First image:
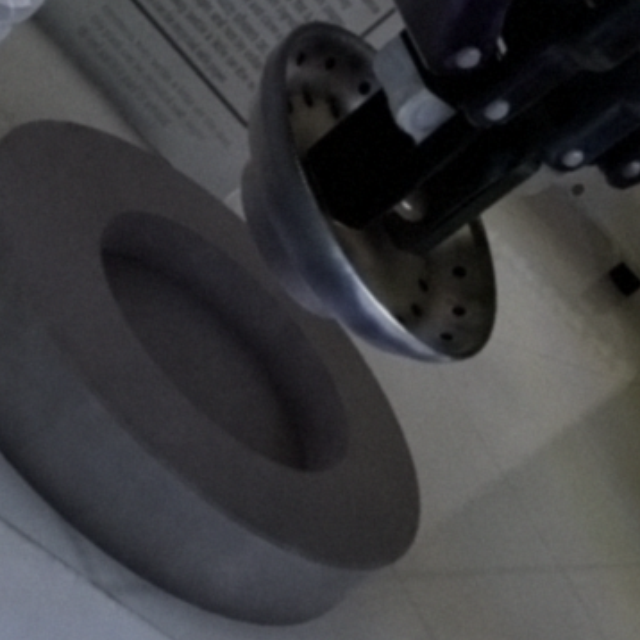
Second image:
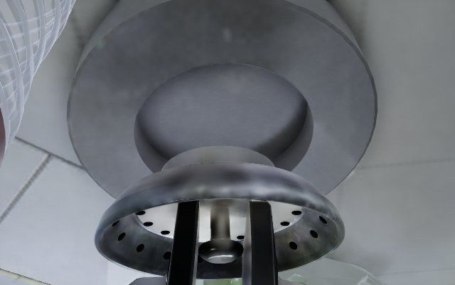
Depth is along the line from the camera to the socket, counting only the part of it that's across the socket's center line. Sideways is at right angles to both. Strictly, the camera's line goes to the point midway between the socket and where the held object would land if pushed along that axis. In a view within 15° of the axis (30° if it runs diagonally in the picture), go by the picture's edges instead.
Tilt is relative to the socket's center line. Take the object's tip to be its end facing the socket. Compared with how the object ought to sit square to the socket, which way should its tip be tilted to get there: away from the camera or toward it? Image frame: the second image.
Away from the camera

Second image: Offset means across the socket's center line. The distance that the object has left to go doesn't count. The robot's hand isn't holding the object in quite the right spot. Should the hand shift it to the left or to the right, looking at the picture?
It should shift it to the right.

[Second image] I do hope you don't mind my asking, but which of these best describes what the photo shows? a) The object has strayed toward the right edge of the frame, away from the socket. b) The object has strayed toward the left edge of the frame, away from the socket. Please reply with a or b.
b

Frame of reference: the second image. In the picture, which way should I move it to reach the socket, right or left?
right

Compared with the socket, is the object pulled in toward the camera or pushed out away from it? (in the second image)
Pulled in

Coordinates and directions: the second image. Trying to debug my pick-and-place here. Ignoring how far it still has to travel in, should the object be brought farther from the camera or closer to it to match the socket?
Farther
